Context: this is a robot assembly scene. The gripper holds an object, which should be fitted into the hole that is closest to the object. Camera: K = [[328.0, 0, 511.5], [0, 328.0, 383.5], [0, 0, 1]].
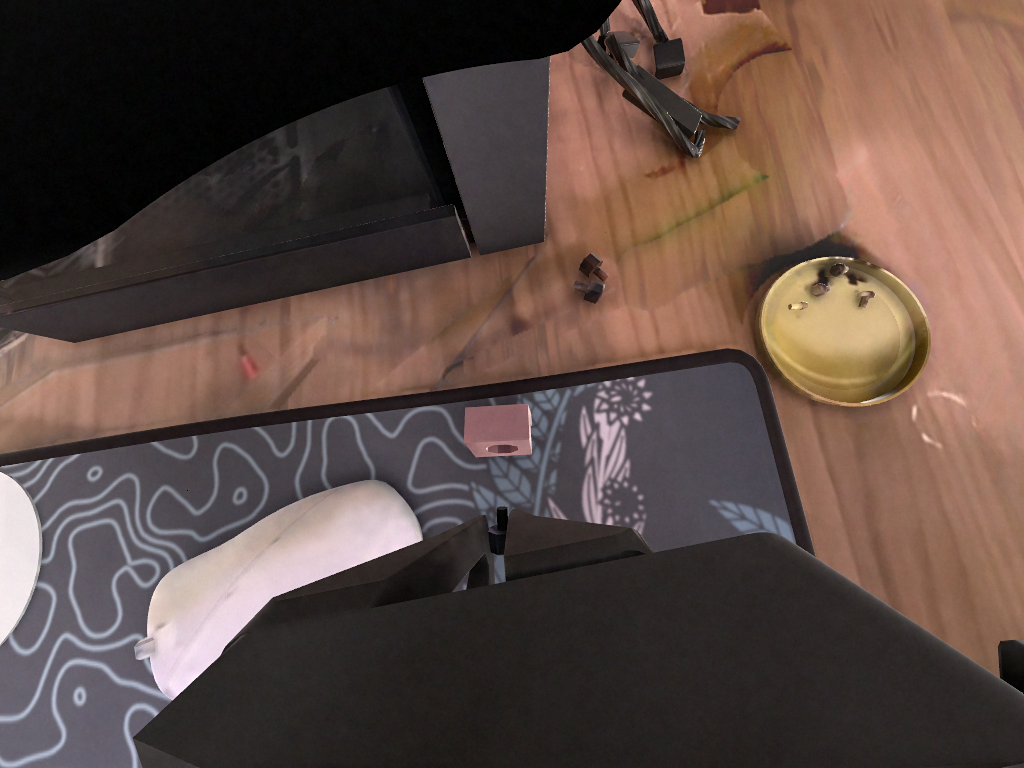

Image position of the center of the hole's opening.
(502, 449)

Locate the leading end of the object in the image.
(502, 508)

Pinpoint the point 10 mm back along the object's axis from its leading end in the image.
(503, 537)

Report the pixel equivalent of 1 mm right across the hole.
2.9

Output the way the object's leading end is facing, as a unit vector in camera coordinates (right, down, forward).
[-0.04, -1.00, 0.07]

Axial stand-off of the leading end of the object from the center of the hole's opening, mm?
18 mm

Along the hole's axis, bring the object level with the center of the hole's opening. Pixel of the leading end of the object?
(501, 455)

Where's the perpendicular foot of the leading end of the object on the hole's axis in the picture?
(503, 505)

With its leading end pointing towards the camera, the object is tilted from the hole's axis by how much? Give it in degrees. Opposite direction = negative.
+23

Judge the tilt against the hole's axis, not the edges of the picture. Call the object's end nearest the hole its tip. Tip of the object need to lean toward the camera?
No

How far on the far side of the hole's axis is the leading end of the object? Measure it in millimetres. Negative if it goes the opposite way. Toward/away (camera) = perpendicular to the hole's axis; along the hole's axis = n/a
+8

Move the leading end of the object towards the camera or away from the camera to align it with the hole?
towards

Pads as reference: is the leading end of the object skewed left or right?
right
